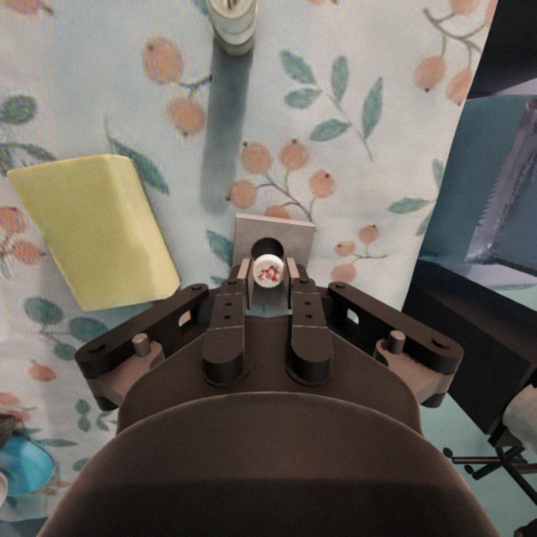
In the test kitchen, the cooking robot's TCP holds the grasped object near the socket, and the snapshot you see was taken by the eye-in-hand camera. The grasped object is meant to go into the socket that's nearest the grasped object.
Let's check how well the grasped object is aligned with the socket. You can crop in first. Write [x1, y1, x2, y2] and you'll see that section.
[210, 210, 310, 310]
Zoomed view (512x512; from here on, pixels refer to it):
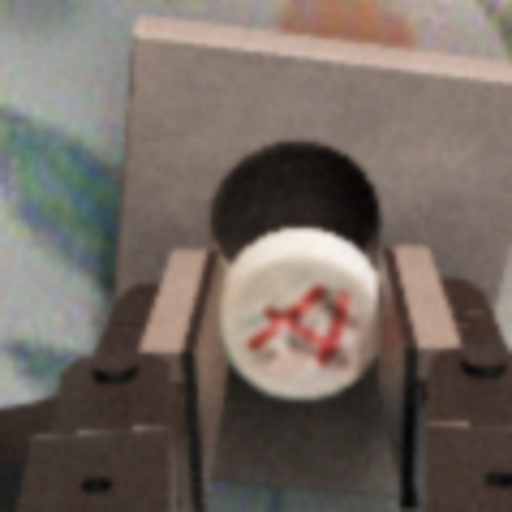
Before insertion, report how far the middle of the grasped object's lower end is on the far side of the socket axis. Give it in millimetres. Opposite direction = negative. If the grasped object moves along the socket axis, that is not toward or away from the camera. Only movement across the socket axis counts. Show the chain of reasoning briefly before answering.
Leading end at [301, 300], socket at [295, 225]
Gap along the axis ≈ 3.9 mm
Pushed straight in, it lands at [299, 291]
Its miss has a component of 65.5 px away from the camera
Scale that way ≈ 6.14 px/mm
Offset = 65.5 / 6.14 = 10.7 mm
Final answer: 10.7
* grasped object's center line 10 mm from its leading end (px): [301, 329]
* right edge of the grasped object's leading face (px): [380, 291]
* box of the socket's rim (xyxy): [208, 141, 380, 304]
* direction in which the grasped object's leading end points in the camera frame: [0.00, -0.41, 0.91]
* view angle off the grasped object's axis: 24°
